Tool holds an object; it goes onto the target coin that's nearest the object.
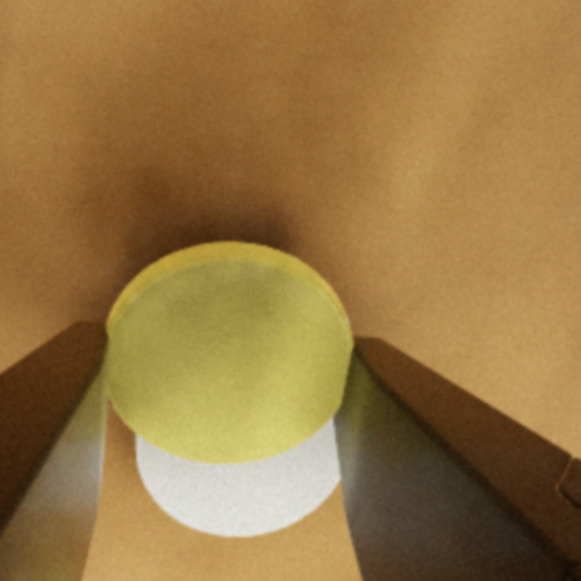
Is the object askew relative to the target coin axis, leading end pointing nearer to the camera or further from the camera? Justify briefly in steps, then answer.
If it were straight, the object would be seen about 26° from end-on
It's seen about 34° from end-on
Its back end leans 34 - 26 = 8° further from the camera, so its leading end points nearer to the camera
Answer: nearer
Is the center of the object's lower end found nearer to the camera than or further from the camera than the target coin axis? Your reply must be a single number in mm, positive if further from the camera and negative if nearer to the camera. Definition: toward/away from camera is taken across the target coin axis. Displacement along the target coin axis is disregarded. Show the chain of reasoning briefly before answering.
Leading end at (226, 350), target coin at (245, 448)
Gap along the axis ≈ 7.4 mm
Pushed straight on, it lands at (220, 324)
Its miss has a component of 126.6 px nearer to the camera
Scale that way ≈ 6.98 px/mm
Offset = 126.6 / 6.98 = 18.1 mm
Answer: -18.1
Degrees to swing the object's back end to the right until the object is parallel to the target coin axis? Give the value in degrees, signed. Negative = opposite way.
+6
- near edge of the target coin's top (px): (221, 352)
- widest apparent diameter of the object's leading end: 247 px
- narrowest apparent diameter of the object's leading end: 204 px
